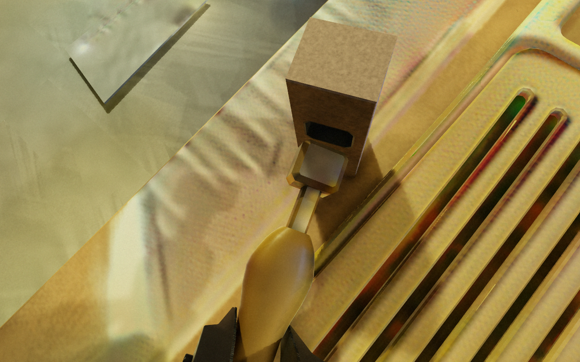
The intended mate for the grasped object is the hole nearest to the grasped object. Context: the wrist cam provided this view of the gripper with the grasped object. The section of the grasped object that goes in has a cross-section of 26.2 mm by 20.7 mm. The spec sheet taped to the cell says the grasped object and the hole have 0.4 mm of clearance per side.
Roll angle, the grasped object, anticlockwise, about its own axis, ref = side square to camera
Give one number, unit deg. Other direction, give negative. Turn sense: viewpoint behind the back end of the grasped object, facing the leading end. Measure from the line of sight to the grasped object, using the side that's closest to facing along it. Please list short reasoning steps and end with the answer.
Across its leading end, its midline runs from (304, 141) to (342, 157)
Square to the camera, that would run from (303, 143) to (344, 156)
So it's rolled about 12° clockwise
So: -12

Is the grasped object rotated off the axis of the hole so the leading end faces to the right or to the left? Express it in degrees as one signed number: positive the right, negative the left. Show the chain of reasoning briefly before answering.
Leading end at (323, 149)
50 mm back along its center line: (294, 238)
If it were straight, that would be at (293, 237)
The difference has a component of 1.3 px to the right
At about 1.99 px/mm, that's 1.3 / 1.99 = 0.7 mm
Its back end leans asin(0.7 / 50) = 1° that way, so its leading end points to the left
So: -1

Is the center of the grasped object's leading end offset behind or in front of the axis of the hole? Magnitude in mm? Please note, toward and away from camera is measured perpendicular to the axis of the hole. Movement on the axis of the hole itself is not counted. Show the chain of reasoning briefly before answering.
Leading end at (323, 149), hole at (328, 135)
Gap along the axis ≈ 11.0 mm
Pushed straight in, it lands at (329, 131)
Its miss has a component of 3.5 px toward the viewer
Scale that way ≈ 0.73 px/mm
Offset = 3.5 / 0.73 = 4.8 mm
So: 4.8 mm in front

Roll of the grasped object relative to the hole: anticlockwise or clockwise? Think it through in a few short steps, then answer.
Across its leading end, its midline runs from (304, 141) to (342, 157)
Matched to the hole, that would run from (303, 144) to (344, 155)
So it's rolled about 18° clockwise
So: Clockwise

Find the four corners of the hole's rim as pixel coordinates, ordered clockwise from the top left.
(304, 120), (353, 133), (350, 148), (306, 136)

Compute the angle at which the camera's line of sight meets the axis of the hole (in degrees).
67

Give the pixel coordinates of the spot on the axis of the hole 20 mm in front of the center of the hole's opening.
(317, 167)

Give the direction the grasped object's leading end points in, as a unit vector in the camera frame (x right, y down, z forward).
[0.32, -0.92, 0.23]
